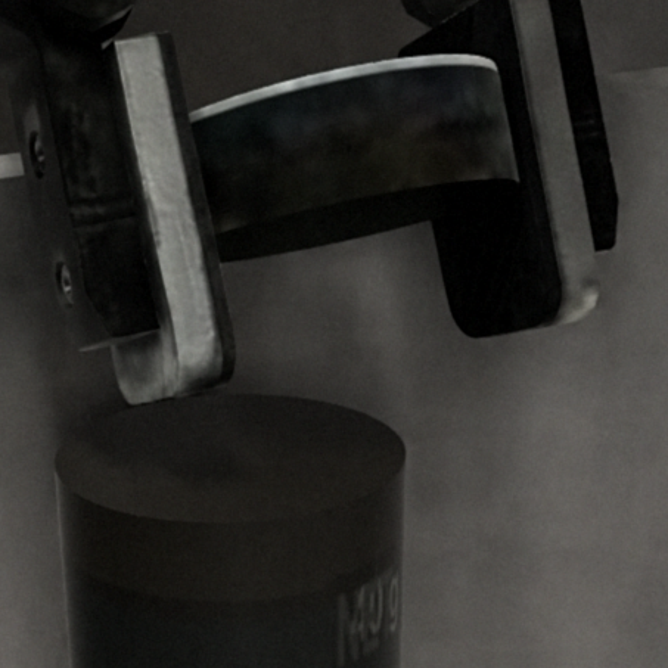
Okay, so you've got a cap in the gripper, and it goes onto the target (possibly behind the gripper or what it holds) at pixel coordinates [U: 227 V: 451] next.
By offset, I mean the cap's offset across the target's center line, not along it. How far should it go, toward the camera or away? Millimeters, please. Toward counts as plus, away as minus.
+7 mm
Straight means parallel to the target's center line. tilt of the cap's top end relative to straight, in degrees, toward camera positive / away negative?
-20°
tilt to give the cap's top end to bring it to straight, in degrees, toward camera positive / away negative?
+20°
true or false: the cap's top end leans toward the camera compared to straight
false
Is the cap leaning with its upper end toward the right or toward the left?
Its upper end is leaning toward the left.
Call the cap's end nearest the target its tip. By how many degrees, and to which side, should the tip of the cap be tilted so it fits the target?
10° to the left
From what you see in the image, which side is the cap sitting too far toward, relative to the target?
The right
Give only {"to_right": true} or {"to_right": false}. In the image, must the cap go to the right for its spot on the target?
{"to_right": false}
